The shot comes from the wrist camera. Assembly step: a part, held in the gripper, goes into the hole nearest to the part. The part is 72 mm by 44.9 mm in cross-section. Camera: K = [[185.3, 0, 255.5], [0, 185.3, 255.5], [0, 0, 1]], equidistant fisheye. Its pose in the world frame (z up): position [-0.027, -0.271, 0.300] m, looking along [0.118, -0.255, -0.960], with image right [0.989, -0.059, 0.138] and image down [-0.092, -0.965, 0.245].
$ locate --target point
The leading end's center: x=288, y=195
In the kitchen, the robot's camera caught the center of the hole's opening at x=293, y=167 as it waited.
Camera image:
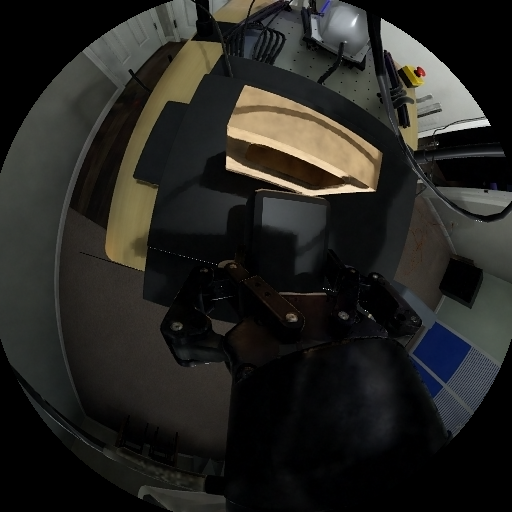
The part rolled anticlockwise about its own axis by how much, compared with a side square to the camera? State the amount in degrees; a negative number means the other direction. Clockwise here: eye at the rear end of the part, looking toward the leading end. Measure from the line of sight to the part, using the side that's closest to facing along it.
-20
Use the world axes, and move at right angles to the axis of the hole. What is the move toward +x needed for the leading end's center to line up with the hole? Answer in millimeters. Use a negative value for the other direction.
-9.9
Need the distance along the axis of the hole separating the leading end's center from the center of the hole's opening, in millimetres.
17.2 mm
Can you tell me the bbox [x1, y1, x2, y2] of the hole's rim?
[243, 140, 350, 187]
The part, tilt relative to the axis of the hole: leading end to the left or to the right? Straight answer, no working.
Left
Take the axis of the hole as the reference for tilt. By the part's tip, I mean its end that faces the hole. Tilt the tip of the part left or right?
Right
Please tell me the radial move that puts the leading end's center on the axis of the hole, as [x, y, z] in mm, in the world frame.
[-9.9, 3.6, 30.1]
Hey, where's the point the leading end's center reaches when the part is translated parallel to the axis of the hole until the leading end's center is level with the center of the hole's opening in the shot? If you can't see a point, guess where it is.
x=293, y=178
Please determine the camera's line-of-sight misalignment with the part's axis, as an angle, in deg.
79 degrees
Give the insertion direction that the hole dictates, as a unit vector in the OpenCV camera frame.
[0.28, -0.94, -0.20]
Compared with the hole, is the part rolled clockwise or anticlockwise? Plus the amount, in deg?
0 degrees
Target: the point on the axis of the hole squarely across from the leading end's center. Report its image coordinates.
x=287, y=188
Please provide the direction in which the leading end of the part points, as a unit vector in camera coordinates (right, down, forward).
[0.06, -0.99, -0.14]
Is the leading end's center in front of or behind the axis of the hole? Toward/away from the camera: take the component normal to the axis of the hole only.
Behind
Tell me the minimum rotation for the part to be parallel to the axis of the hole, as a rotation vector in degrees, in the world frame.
[6, -2, -12]
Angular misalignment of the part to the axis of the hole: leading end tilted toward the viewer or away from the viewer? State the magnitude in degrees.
Away, 3 degrees
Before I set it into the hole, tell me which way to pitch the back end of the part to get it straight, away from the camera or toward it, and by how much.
Away from the camera by 3°
